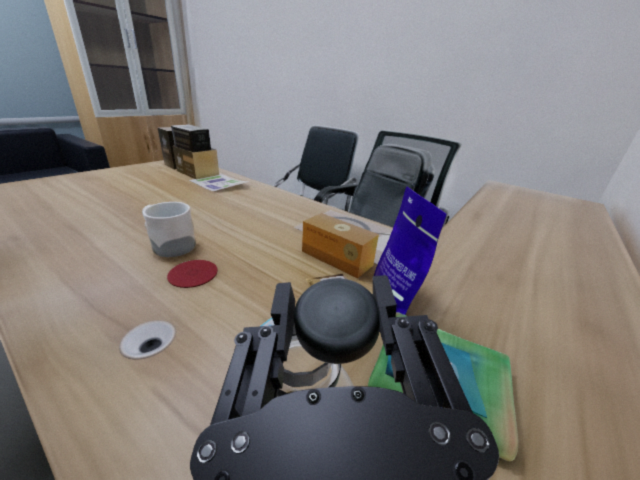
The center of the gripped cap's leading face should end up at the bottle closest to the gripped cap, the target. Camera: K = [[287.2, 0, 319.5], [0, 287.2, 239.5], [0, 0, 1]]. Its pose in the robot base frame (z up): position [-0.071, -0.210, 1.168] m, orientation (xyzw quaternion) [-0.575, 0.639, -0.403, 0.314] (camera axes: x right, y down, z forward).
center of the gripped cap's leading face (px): [337, 323]
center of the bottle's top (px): [300, 345]
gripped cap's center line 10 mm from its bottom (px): [336, 311]
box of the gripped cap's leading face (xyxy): [295, 290, 379, 364]
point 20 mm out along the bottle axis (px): [301, 316]
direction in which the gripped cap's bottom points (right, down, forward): [0.07, 0.75, 0.65]
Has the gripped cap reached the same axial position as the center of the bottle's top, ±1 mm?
no
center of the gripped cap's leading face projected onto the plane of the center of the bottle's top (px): [334, 347]
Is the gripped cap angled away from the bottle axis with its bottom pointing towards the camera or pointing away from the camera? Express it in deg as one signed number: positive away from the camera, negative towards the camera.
12.8
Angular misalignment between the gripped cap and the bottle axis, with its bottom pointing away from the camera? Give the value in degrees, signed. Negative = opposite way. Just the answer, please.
12.8
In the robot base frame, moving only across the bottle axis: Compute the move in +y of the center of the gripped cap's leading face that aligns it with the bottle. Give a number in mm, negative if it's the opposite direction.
17.7
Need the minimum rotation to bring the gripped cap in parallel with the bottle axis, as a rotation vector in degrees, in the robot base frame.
[9, 11, 0]
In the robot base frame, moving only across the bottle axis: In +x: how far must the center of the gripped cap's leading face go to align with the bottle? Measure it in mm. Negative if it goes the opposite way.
2.8
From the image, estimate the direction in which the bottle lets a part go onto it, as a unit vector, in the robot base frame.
[0.00, 0.00, -1.00]
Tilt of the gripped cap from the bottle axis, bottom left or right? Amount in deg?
right, 6.6 degrees
